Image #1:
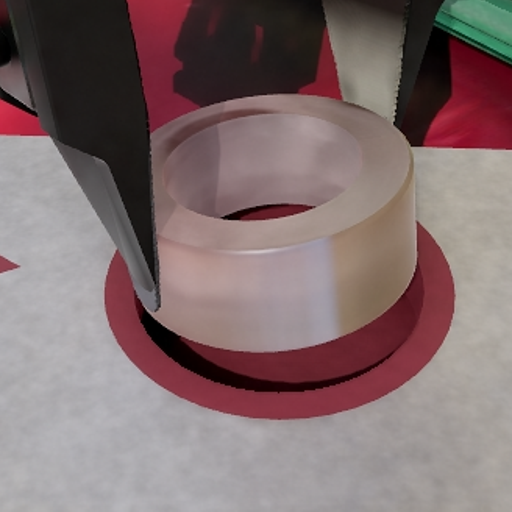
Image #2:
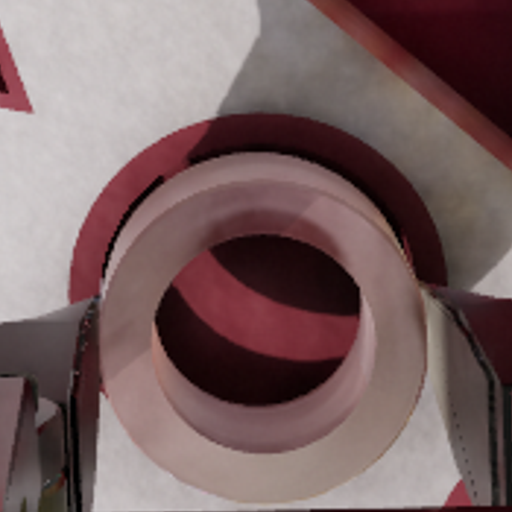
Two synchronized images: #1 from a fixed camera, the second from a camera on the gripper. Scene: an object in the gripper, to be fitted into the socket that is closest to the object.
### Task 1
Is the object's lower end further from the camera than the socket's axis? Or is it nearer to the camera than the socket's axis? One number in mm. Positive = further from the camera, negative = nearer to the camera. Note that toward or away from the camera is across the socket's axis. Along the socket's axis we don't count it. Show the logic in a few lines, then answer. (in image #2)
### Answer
Image #2: leading end at (257, 304), socket at (257, 293)
Image #1: leading end at (273, 257), socket at (277, 278)
Let g be the gap along the axis, d the offset away from image #2's camera, and s the offset to the right in image #2
s ≈ -0.3 mm
In image #2 it looks 1.4 mm out along the axis: 0.42 g + 0.91 d = 1.4
In image #1 it looks 3.2 mm out along the axis: 0.72 g - 0.49 d + 0.49 s = 3.2
Solving: g = 4.3 mm, d = -0.5 mm
Final answer: -0.5
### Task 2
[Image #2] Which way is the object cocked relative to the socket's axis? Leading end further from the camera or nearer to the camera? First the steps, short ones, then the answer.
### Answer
Leading end at (257, 304)
10 mm back along its center line: (260, 327)
If it were straight, that would be at (261, 337)
The difference has a component of 9.2 px nearer to the camera
At about 7.15 px/mm, that's 9.2 / 7.15 = 1.3 mm
Its back end leans asin(1.3 / 10) = 7° that way, so its leading end points further from the camera
Final answer: Further
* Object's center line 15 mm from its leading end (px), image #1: (262, 172)
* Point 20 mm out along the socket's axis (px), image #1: (275, 174)
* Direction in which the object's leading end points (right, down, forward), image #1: [0.13, 0.86, 0.49]
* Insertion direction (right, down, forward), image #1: [0.05, 0.81, 0.58]
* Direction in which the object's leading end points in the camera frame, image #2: [0.02, -0.06, 1.00]
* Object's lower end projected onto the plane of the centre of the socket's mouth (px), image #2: (255, 290)
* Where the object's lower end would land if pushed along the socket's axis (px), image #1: (273, 278)
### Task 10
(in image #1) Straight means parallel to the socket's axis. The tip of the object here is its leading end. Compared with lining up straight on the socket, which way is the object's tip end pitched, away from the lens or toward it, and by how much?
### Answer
Toward the lens, 5°
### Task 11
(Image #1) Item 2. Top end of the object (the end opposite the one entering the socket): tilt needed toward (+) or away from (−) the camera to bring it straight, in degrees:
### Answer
5°
